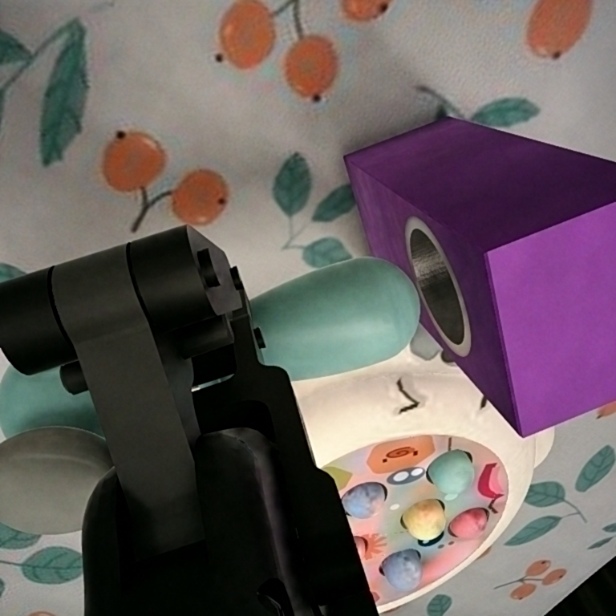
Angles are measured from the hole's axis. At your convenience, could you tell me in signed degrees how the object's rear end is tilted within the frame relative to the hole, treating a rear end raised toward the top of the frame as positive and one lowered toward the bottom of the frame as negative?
+5°
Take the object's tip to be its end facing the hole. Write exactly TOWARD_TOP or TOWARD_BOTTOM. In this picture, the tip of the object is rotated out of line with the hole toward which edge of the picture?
TOWARD_BOTTOM
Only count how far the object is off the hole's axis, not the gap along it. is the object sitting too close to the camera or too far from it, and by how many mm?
too close to the camera, 2 mm
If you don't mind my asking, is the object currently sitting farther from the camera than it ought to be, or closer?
closer
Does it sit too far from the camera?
No.
